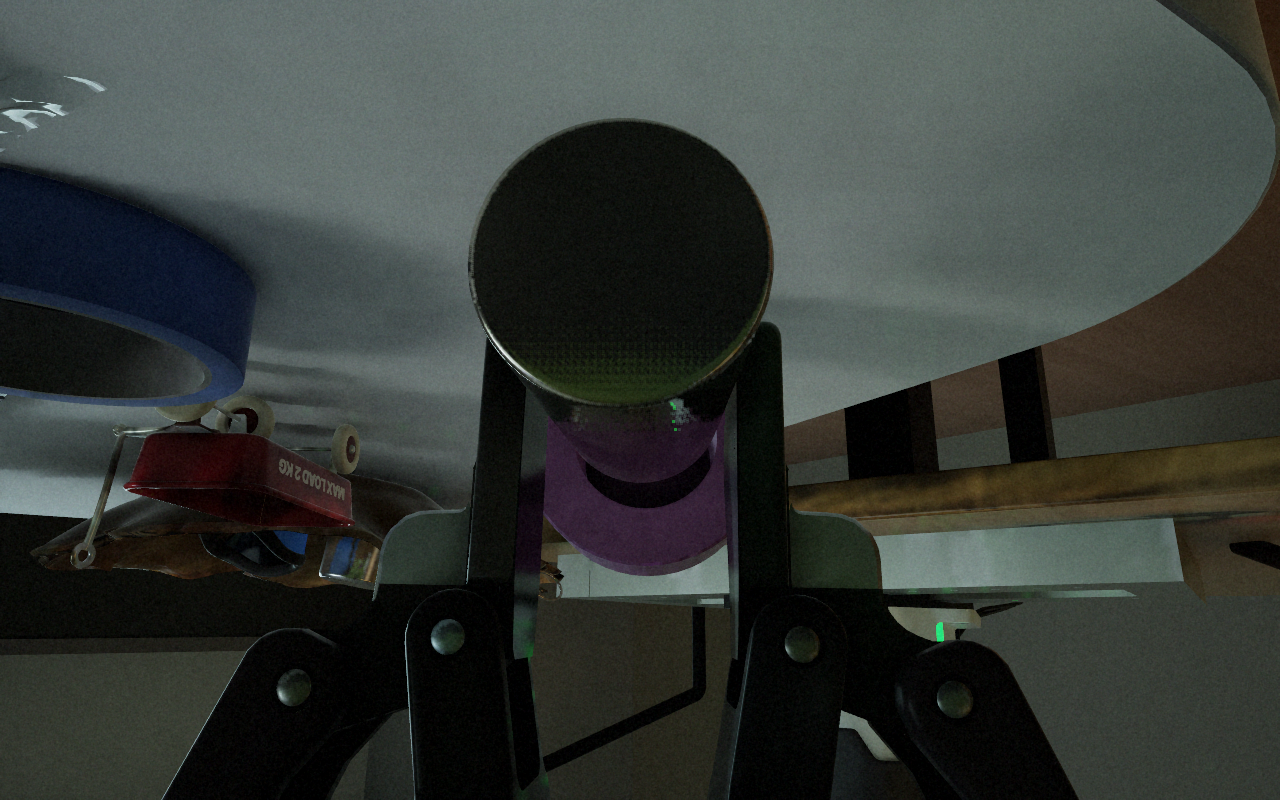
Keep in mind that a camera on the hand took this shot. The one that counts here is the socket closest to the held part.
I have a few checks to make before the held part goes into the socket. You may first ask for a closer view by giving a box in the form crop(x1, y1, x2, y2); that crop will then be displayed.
crop(340, 50, 930, 640)
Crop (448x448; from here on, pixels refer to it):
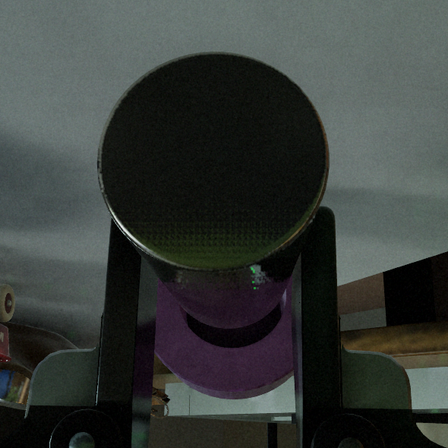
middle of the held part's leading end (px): [228, 268]
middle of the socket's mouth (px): [232, 293]
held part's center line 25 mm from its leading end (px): [225, 248]
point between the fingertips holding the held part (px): [223, 221]
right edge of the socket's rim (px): [286, 293]
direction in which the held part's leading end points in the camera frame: [0.03, 0.19, 0.98]
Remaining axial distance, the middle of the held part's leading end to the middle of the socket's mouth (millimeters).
Can't tell exactly from nearly end-on: about 27 to 48 mm. A side view would help.
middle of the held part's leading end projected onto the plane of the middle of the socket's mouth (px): [231, 295]
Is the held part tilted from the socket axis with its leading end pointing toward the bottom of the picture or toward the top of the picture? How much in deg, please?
up, 5 deg
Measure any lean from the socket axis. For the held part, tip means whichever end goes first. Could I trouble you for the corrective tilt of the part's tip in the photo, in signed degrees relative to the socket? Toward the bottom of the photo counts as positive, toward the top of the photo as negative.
+5°
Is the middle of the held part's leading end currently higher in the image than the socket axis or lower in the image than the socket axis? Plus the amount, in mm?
lower, 1 mm
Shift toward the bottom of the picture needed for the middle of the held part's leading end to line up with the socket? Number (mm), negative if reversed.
-1
